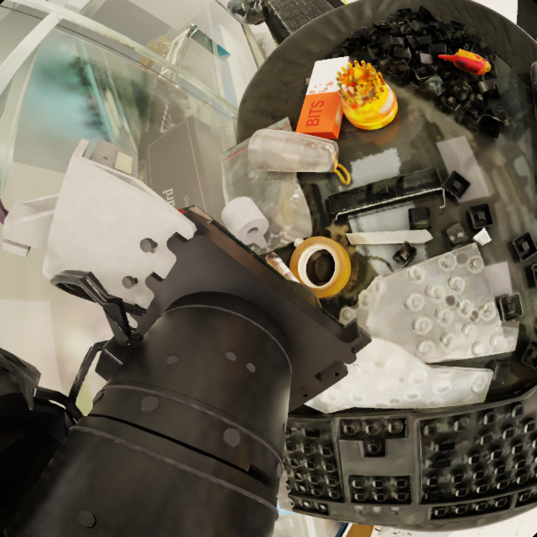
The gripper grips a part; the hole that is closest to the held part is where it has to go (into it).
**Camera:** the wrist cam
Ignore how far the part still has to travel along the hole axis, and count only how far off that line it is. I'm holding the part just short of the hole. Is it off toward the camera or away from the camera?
It's off away from the camera.

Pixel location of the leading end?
(269, 255)

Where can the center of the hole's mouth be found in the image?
(252, 232)

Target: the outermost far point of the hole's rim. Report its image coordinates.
(254, 235)

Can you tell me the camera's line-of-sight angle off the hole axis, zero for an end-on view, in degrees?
57

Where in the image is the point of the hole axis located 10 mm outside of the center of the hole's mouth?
(257, 240)

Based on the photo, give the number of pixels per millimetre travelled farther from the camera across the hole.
0.6

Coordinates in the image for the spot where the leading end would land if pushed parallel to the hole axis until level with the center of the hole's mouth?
(255, 235)

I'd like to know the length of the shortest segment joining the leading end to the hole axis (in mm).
7
